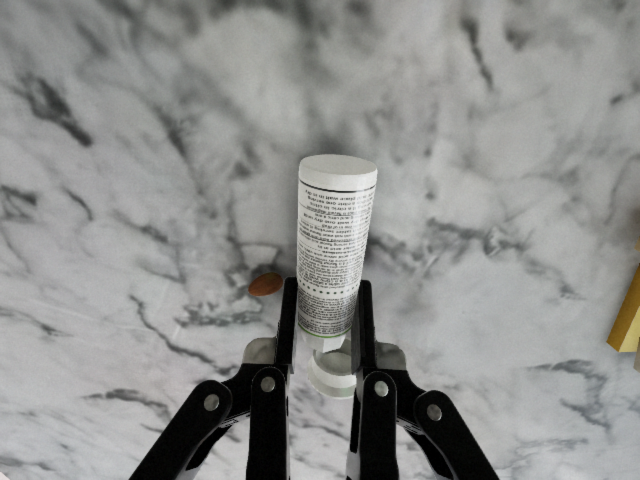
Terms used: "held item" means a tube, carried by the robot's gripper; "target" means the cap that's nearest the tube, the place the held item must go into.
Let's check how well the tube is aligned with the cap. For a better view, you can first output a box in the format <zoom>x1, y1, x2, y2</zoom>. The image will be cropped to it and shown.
<zoom>200, 150, 490, 440</zoom>
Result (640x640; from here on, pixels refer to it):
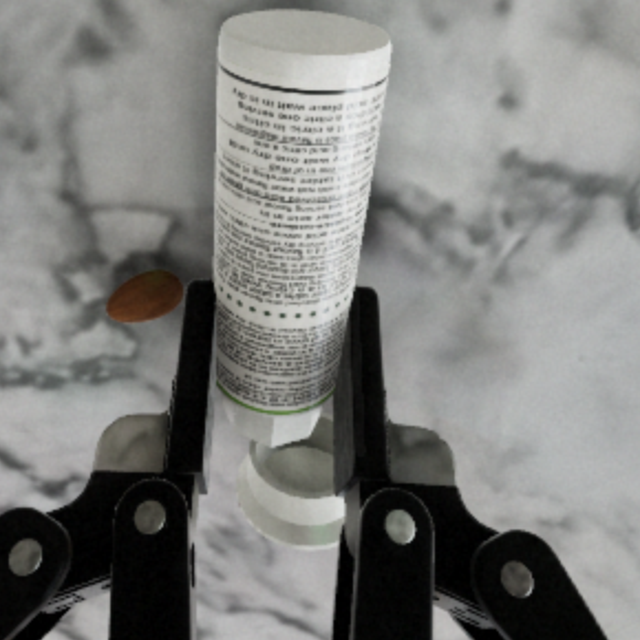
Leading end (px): [272, 405]
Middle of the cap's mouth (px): [307, 450]
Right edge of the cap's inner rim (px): [358, 454]
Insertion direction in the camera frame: [-0.03, 0.92, 0.40]
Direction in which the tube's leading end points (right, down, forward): [-0.06, 0.87, 0.49]
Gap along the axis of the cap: 15.8 mm
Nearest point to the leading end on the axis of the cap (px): [310, 400]
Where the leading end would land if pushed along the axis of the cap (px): [270, 455]
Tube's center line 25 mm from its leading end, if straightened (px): [275, 315]
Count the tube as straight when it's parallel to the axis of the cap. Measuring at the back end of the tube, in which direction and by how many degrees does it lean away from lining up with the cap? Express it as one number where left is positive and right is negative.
-2°
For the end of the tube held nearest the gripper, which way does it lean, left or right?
right
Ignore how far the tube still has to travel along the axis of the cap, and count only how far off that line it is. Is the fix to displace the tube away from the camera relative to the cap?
Yes
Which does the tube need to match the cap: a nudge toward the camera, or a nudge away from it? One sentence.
It needs a nudge away from the camera.
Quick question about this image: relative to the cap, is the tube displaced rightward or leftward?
It's displaced leftward.
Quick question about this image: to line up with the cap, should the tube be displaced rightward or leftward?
It should be displaced rightward.
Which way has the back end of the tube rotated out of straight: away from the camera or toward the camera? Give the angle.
Toward the camera, 6°
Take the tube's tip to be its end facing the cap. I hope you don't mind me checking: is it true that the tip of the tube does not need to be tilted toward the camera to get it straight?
No
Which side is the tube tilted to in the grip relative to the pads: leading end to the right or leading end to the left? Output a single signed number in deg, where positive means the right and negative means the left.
1
